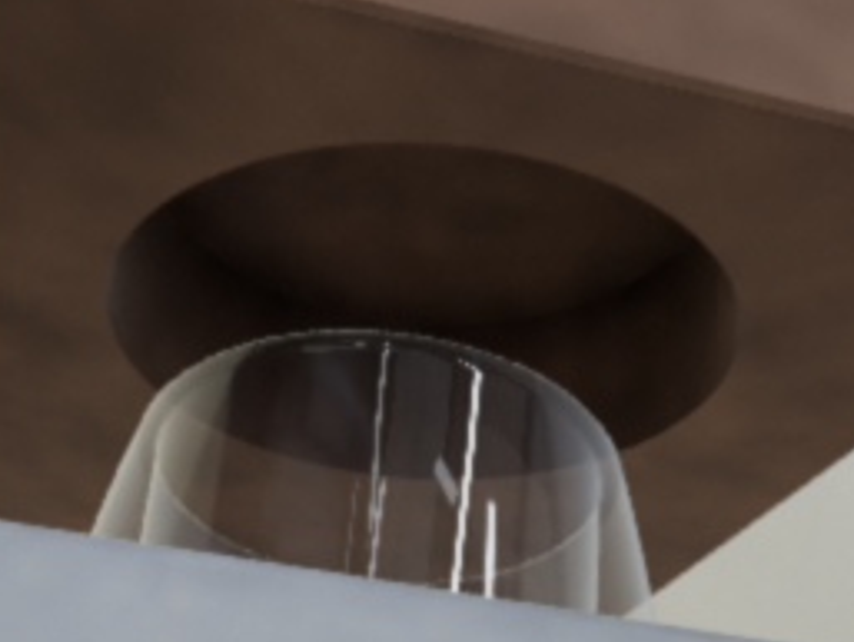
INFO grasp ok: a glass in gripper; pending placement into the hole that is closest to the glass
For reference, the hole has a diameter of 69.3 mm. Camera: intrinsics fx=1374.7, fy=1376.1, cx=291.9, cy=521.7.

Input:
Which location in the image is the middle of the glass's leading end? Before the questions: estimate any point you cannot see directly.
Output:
[375, 475]

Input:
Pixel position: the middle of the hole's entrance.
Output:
[415, 345]

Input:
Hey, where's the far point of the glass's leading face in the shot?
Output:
[368, 584]

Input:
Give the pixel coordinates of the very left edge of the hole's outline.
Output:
[109, 322]

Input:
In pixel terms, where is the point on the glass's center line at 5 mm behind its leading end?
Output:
[372, 510]

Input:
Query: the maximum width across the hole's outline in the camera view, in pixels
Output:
635 px

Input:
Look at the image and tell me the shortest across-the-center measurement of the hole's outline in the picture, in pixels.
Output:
335 px

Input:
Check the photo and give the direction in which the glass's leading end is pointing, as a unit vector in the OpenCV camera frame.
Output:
[0.12, -0.86, 0.49]

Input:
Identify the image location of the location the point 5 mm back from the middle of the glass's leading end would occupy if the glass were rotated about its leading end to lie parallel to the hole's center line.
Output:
[372, 512]

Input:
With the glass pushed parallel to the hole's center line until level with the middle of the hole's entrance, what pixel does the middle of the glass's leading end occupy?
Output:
[380, 415]

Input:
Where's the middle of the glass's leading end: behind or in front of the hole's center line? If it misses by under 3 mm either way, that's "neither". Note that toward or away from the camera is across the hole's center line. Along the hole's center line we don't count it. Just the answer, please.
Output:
behind

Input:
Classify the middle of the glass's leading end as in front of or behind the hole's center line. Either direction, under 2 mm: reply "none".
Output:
behind

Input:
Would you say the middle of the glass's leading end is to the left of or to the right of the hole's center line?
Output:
left

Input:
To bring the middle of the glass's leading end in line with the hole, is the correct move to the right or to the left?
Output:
right

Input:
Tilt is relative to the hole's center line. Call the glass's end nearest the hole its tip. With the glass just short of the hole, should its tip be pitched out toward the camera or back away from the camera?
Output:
Out toward the camera

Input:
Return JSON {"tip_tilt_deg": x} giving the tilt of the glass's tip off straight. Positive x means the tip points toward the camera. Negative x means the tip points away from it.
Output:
{"tip_tilt_deg": -6}

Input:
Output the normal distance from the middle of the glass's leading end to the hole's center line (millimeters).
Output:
17.5 mm
